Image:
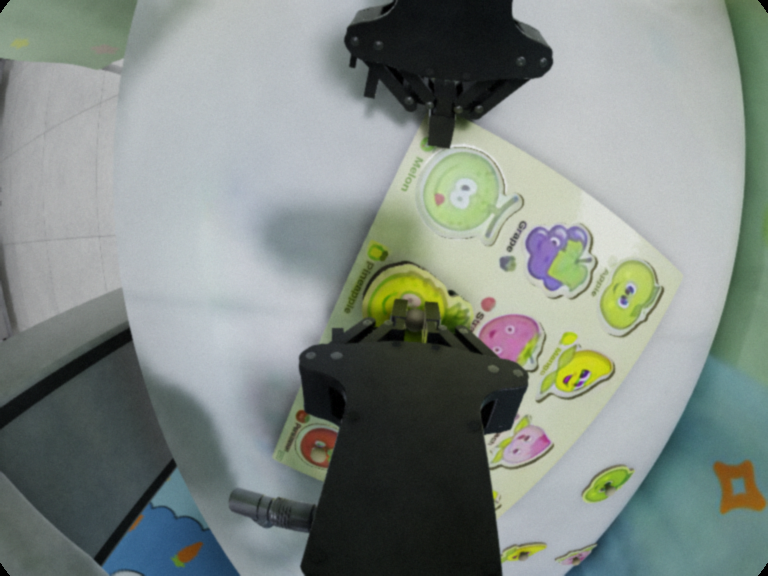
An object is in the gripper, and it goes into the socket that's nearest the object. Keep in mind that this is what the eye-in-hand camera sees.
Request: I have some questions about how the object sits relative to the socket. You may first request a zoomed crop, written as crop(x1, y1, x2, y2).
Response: crop(330, 220, 530, 420)
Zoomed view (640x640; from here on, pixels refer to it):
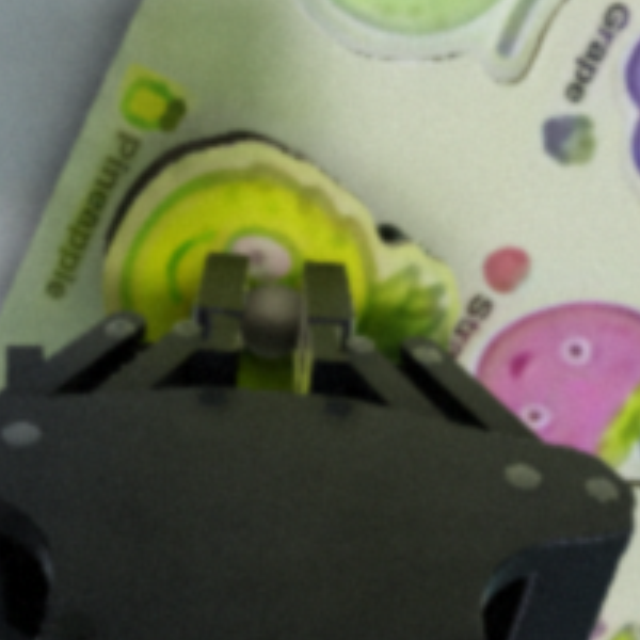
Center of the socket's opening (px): (267, 282)
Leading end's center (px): (280, 300)
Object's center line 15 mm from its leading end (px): (281, 328)
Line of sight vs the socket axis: 19°
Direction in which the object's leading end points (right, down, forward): [0.09, -0.23, 0.97]
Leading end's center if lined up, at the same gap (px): (267, 307)
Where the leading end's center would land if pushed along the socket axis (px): (280, 276)

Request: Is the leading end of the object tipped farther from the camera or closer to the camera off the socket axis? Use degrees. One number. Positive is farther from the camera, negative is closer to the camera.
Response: 2

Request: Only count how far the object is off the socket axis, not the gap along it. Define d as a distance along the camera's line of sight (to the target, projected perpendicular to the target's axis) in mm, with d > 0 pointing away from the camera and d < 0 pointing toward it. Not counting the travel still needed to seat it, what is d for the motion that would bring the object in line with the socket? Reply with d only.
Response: 1.3

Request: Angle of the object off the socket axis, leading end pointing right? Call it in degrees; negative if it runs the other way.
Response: 0

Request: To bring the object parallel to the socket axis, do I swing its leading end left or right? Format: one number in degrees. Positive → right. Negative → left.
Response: 0
